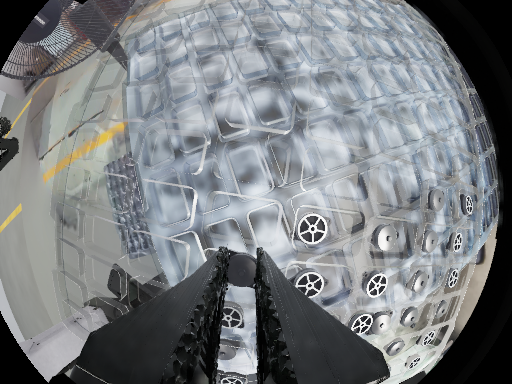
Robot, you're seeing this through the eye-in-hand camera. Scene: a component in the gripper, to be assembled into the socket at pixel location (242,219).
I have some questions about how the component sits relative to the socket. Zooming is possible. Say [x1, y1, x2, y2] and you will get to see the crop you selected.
[130, 180, 330, 380]
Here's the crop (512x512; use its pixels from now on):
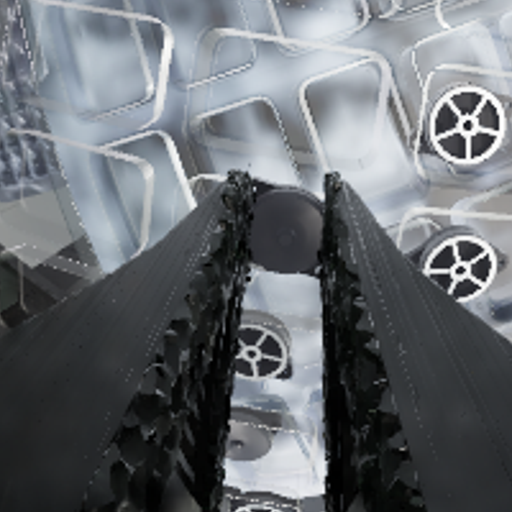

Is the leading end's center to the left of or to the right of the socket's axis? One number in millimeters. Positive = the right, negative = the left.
-0.3

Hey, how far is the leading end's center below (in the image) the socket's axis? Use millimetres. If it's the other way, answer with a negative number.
+27.3

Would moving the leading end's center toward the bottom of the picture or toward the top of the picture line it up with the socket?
up
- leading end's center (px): [286, 226]
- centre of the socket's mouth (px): [287, 100]
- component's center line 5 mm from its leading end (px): [286, 233]
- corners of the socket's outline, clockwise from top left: [201, 22], [396, 53], [376, 176], [183, 143]
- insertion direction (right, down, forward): [0.02, 0.07, 1.00]

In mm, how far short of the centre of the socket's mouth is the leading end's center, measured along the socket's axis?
Can't tell exactly from nearly end-on: roughly 0 to 4 mm. A side view would help.
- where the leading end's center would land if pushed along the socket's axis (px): [287, 224]
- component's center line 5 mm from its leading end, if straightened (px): [284, 234]
